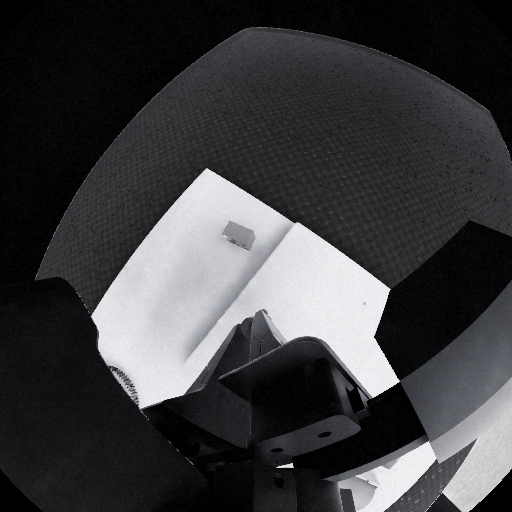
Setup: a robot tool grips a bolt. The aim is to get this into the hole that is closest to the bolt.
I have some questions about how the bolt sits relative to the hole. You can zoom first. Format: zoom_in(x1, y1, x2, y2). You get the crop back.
zoom_in(200, 280, 300, 380)
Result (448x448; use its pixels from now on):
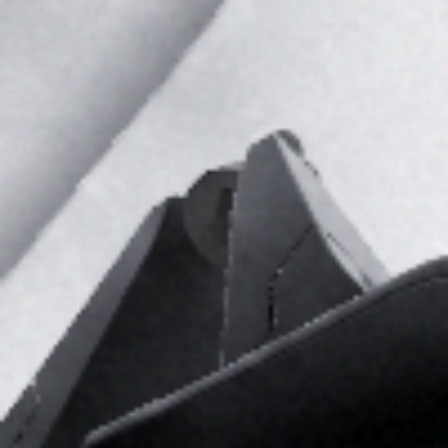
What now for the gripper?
Swing the bolt's rear end 14° right and 8° up in the image, pivoting on its leading end. Move the bolt 4.5 mm left and 4.8 mm up in the image. Then push it straight in.
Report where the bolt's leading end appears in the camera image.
[297, 184]
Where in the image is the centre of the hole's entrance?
[275, 154]
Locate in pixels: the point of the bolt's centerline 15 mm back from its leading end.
[263, 201]
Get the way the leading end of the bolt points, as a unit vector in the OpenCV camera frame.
[0.35, 0.12, 0.93]
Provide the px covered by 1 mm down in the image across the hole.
6.0
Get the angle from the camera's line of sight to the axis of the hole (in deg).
5°
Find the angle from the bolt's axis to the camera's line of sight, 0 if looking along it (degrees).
20°
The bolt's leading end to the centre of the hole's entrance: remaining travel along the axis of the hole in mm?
Can't tell exactly from nearly end-on: probably 3 to 21 mm. A side view would settle it.
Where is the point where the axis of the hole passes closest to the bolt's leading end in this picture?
[267, 153]
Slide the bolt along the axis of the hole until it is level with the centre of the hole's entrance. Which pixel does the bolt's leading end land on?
[302, 183]
